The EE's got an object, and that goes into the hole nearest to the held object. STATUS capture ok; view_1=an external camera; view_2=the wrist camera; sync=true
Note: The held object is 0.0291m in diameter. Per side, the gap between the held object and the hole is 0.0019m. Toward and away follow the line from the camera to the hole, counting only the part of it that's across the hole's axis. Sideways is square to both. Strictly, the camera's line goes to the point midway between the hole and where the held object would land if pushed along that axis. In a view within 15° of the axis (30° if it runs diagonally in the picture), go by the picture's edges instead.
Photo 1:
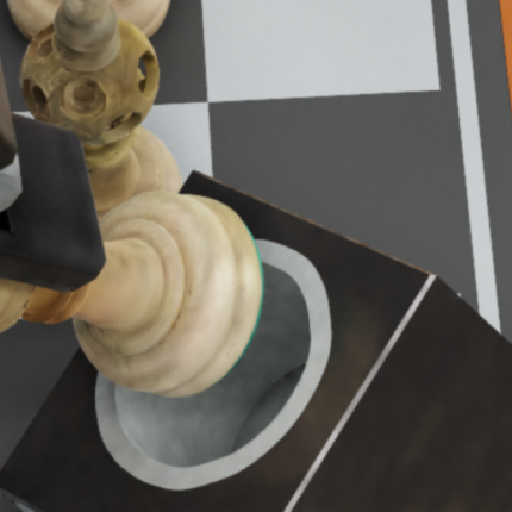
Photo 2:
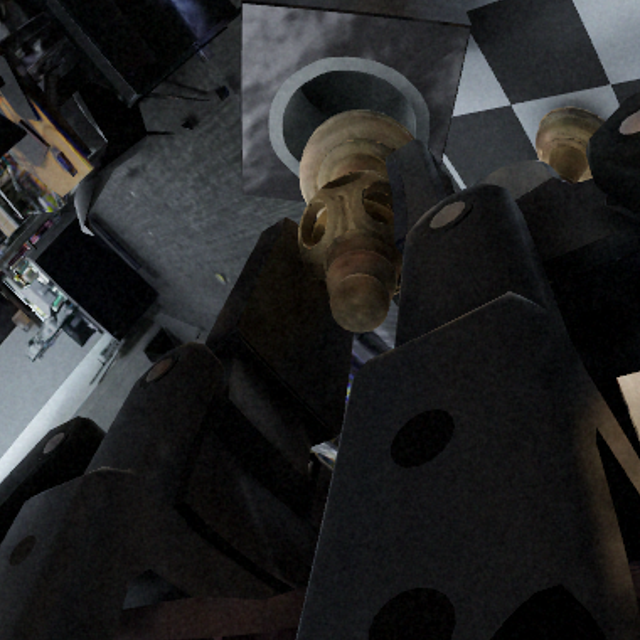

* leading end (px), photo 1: (191, 297)
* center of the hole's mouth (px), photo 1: (212, 360)
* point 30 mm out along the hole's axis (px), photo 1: (95, 265)
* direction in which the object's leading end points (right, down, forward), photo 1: [0.62, 0.18, 0.76]
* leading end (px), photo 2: (361, 167)
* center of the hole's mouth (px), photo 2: (348, 130)
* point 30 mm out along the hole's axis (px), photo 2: (341, 210)
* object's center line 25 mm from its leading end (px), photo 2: (360, 202)
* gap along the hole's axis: 6.4 mm
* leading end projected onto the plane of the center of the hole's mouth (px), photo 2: (362, 152)
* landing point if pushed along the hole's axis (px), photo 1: (215, 317)
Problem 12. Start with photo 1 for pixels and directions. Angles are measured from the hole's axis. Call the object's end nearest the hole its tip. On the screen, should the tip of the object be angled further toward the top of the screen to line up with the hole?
No
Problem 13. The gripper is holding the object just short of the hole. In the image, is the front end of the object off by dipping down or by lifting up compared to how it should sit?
up
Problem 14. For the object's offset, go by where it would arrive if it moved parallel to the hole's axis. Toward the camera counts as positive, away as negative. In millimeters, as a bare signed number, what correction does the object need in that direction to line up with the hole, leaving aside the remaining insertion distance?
5.0
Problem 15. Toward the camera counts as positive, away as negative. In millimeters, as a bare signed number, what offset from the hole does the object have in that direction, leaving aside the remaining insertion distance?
-5.0
